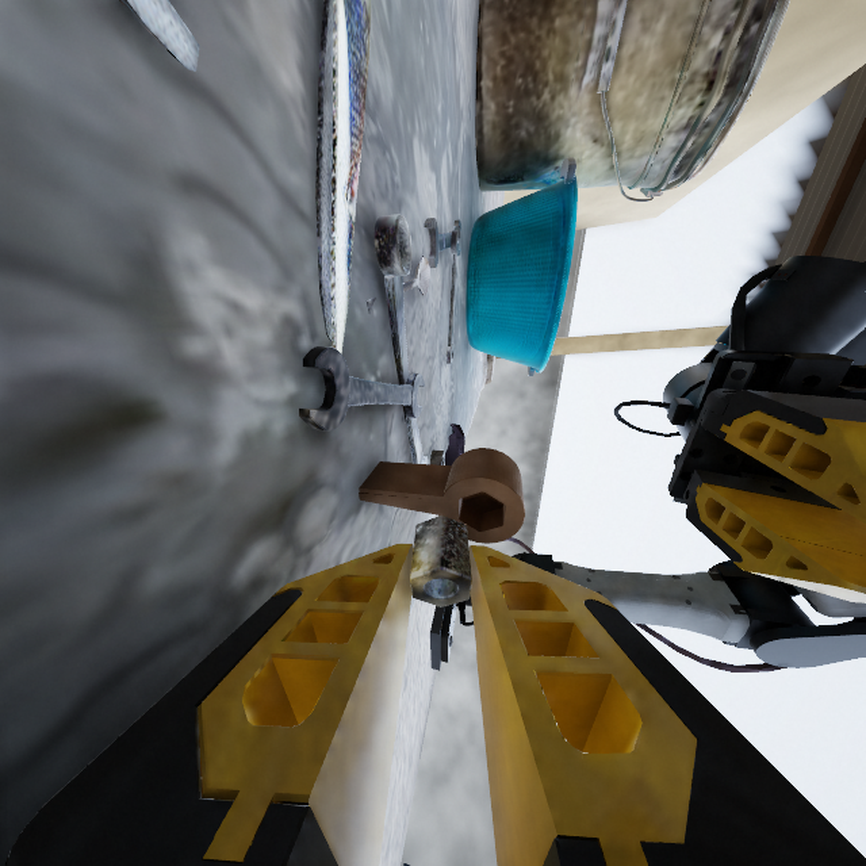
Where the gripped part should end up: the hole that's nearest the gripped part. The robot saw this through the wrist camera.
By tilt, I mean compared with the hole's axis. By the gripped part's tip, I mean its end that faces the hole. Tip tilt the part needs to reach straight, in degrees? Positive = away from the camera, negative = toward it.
+4.9°

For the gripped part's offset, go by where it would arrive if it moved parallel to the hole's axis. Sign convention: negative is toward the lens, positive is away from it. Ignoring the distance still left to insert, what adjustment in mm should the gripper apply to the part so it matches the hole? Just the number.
2

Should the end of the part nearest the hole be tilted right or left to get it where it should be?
right

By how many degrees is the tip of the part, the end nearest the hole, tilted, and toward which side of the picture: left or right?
11.2° to the left

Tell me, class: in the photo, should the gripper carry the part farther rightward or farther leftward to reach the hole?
It should carry it farther rightward.
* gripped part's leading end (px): [441, 535]
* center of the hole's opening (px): [481, 512]
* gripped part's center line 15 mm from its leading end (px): [441, 576]
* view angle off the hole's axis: 40.6 deg
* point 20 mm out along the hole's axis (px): [477, 552]

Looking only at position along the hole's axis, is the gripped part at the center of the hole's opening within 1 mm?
no
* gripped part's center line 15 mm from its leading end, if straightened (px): [431, 572]
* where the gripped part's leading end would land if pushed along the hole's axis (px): [450, 500]
